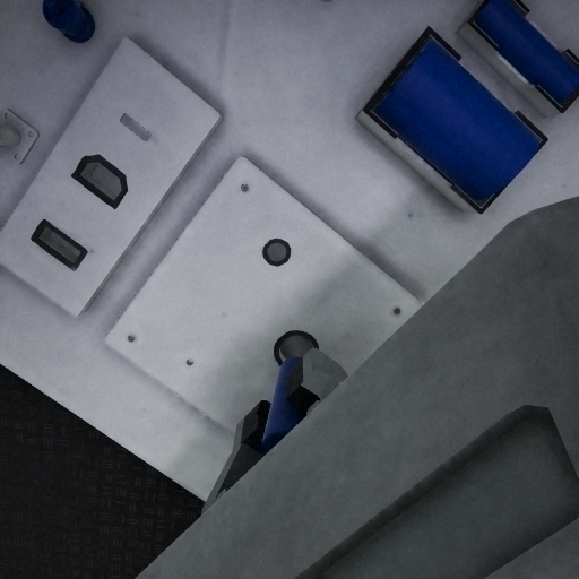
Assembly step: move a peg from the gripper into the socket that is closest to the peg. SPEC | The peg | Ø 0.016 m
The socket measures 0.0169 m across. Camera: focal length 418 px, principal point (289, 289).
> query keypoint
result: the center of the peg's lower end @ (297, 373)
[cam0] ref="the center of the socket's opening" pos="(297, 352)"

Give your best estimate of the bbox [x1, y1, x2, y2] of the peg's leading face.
[279, 356, 316, 389]
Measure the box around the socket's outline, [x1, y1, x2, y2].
[279, 335, 314, 368]
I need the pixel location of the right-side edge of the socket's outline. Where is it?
(314, 351)
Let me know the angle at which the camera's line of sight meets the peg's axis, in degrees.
31
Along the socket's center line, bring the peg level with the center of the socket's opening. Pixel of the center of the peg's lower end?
(297, 352)
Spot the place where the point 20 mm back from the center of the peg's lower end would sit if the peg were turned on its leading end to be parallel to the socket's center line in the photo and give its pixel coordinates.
(298, 395)
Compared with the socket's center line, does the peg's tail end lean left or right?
left
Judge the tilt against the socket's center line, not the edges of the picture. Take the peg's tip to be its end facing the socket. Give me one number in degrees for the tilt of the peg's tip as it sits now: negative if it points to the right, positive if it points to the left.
-5°
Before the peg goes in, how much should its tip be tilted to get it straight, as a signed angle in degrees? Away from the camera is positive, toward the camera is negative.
+6°
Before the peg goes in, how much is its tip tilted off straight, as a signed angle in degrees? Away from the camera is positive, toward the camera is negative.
-6°
